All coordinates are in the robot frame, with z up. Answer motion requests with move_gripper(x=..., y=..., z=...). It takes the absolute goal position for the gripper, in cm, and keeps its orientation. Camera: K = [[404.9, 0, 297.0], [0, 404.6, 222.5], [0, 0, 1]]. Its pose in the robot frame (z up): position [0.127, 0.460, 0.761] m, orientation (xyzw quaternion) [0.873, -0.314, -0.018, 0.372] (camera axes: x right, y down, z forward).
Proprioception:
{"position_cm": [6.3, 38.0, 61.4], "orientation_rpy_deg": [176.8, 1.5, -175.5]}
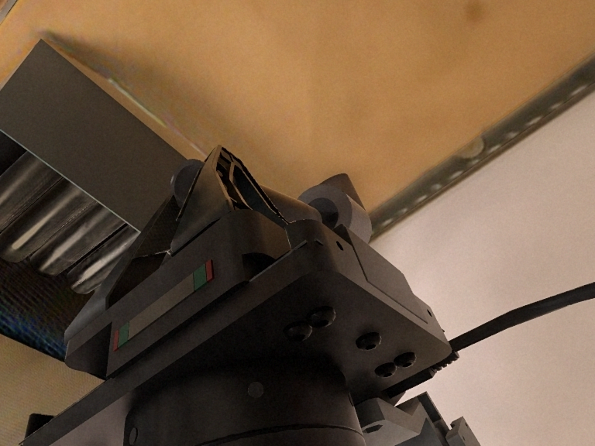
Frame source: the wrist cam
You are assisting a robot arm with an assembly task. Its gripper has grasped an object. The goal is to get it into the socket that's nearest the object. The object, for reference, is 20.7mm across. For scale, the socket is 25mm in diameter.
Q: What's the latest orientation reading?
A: [176.8, 1.5, -175.5]
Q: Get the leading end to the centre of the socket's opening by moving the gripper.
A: move_gripper(x=6.7, y=36.4, z=59.8)
